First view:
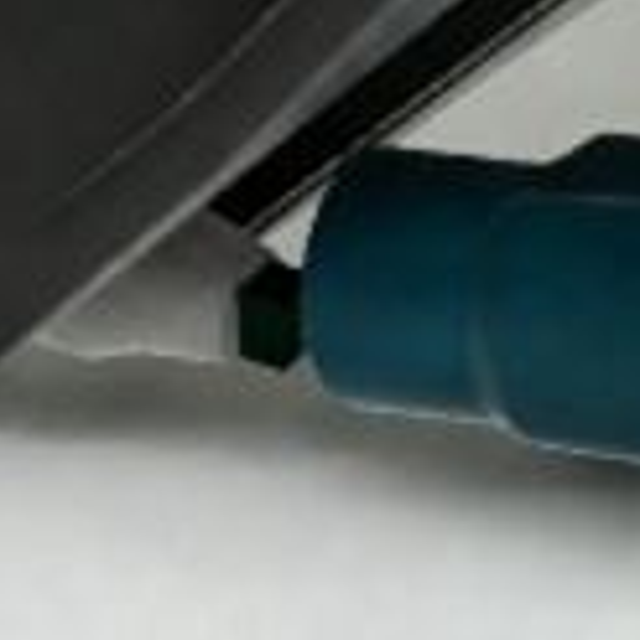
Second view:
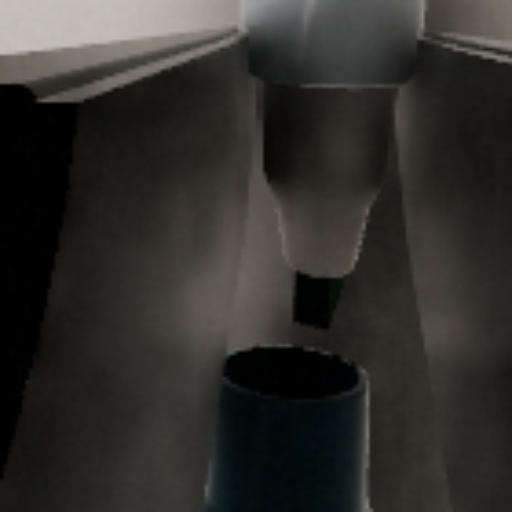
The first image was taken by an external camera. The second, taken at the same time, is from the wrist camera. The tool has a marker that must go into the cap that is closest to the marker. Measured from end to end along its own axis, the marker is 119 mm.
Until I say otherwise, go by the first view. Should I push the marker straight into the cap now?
No. Swing the marker's back end 11° toward the bottom of the picture and 3° away from the viewer, pivoting on its leading end. Move the marker 2.8 mm toward the top of the picture and 3.1 mm toward the viewer. Then push it straight in.
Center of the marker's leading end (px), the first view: [334, 325]
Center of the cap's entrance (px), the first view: [368, 276]
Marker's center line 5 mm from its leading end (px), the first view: [256, 297]
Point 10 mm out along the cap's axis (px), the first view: [209, 257]
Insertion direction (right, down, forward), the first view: [0.87, 0.07, -0.49]
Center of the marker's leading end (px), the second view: [315, 319]
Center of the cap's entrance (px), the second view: [289, 370]
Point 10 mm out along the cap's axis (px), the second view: [294, 255]
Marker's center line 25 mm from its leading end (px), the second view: [326, 56]
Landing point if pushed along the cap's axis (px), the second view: [314, 358]
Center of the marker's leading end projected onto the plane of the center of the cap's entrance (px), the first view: [391, 332]
